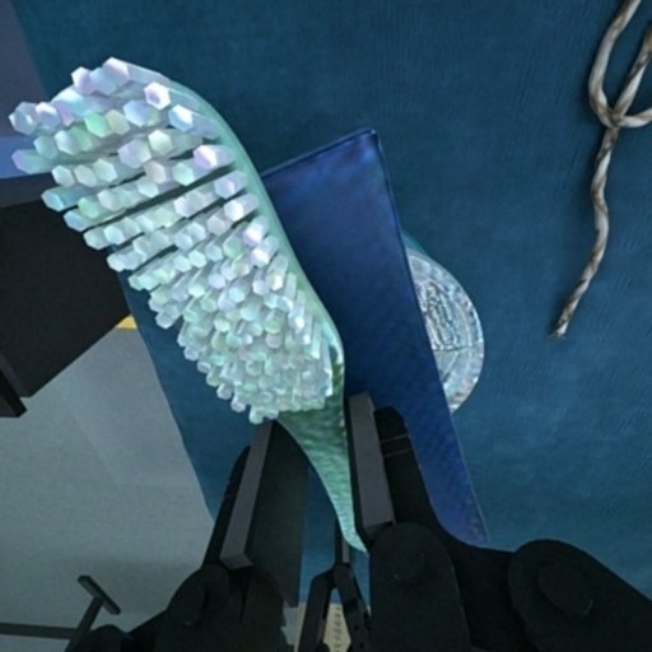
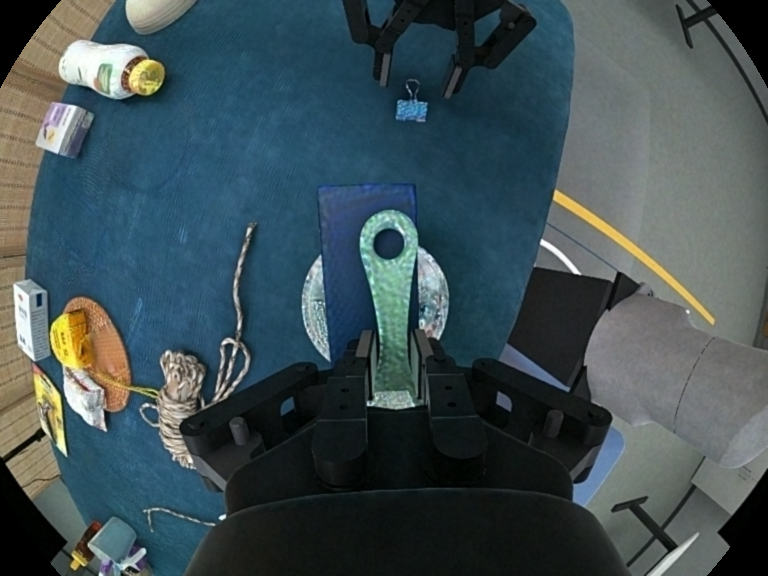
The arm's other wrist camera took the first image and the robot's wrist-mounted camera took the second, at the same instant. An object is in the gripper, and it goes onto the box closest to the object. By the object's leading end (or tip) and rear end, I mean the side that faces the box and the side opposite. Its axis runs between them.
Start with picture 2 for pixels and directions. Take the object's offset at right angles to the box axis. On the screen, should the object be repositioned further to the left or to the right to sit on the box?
It should be repositioned further to the left.
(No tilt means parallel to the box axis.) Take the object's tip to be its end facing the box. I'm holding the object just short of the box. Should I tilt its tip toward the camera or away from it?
Toward the camera.
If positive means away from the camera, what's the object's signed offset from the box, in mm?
+21 mm
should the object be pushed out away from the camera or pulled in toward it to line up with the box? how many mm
pulled in toward the camera, 21 mm
